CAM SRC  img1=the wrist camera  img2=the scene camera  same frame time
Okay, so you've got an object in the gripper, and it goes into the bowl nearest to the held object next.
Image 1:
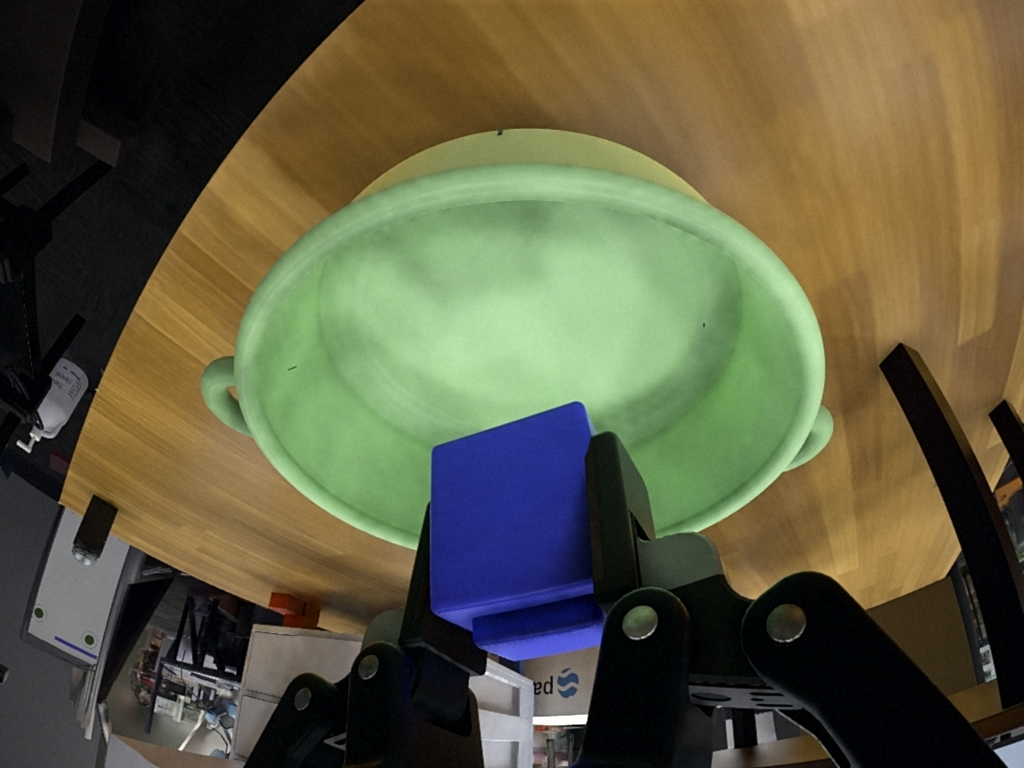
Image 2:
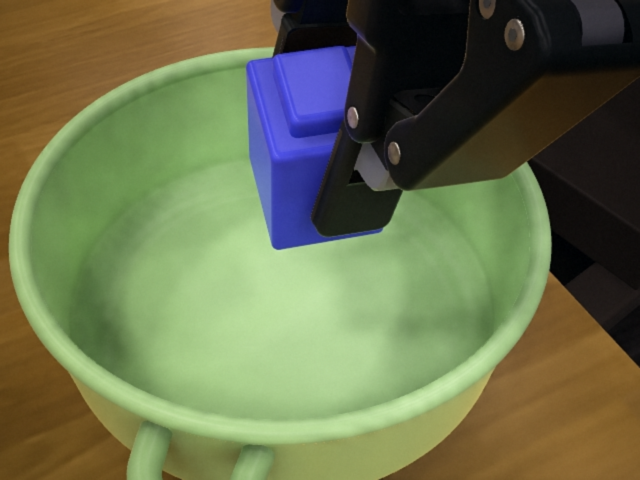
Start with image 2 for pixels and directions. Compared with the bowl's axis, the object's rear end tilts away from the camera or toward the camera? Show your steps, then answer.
If it were straight, the object would be seen about 45° from end-on
It's seen about 39° from end-on
Its rear end leans 45 - 39 = 6° toward the camera, so its leading end points away from the camera
So: Toward

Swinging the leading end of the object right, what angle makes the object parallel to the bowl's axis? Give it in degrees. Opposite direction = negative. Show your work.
Leading end at [314, 194]
30 mm back along its center line: [318, 123]
If it were straight, that would be at [316, 114]
The difference has a component of 1.2 px right
At about 3.79 px/mm, that's 1.2 / 3.79 = 0.3 mm
Its rear end leans asin(0.3 / 30) = 1° that way, so its leading end points left
So: 1

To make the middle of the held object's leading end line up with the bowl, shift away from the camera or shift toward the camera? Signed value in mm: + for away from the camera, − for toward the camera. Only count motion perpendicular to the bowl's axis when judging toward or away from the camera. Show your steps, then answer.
Image 2: leading end at [314, 194], bowl at [282, 202]
Image 1: leading end at [527, 458], bowl at [528, 463]
Let g be the gap along the axis, d the offset away from image 2's camera, and s the offset to the right in image 2
s ≈ 9.4 mm
In image 2 it looks 2.3 mm out along the axis: 0.71 g + 0.71 d - 0.02 s = 2.3
In image 1 it looks -0.3 mm across the axis (right is positive): -0.99 d - 0.13 s = -0.3
Solving: g = 4.4 mm, d = -0.9 mm
So: 0.9

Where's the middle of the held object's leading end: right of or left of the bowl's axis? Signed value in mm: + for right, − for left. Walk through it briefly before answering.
Leading end at [314, 194], bowl at [282, 202]
Gap along the axis ≈ 4.4 mm
Pushed straight in, it lands at [314, 205]
Its miss has a component of 32.1 px right
Scale that way ≈ 3.43 px/mm
Offset = 32.1 / 3.43 = 9.4 mm
So: 9.4

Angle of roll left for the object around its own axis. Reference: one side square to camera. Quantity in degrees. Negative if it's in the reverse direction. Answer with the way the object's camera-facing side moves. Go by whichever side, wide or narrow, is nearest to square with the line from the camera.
-15

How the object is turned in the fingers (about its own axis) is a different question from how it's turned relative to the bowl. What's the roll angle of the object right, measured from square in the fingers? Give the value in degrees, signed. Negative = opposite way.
-9
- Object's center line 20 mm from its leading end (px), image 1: [536, 532]
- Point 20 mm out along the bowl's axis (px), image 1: [527, 533]
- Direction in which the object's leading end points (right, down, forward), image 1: [-0.09, -0.72, 0.68]
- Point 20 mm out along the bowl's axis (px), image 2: [281, 151]
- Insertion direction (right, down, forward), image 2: [-0.02, 0.68, 0.73]
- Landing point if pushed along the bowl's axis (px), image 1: [527, 442]
